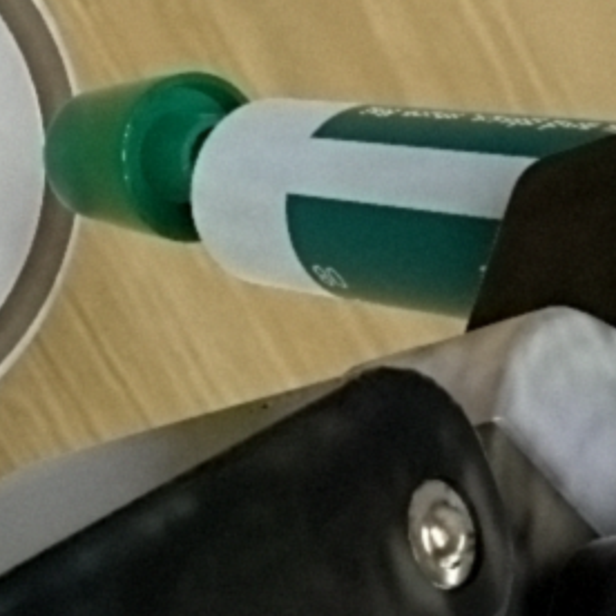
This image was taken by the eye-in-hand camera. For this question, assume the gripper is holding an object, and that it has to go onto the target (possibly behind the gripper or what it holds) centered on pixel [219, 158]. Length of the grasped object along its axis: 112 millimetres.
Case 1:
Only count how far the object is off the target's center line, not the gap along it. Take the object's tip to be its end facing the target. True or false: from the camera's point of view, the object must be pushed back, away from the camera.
True
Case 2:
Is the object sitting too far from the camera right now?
No
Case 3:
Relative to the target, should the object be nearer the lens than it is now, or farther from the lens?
Farther
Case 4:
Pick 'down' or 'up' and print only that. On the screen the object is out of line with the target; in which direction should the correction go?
up
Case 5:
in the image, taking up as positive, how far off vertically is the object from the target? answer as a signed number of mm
-3 mm
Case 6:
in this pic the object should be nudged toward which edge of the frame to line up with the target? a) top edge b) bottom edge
a
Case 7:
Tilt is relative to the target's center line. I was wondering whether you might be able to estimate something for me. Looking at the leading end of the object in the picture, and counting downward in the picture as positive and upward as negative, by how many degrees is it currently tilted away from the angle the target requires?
-2°
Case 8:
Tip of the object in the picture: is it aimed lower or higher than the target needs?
higher
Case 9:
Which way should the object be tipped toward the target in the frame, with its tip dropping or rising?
dropping
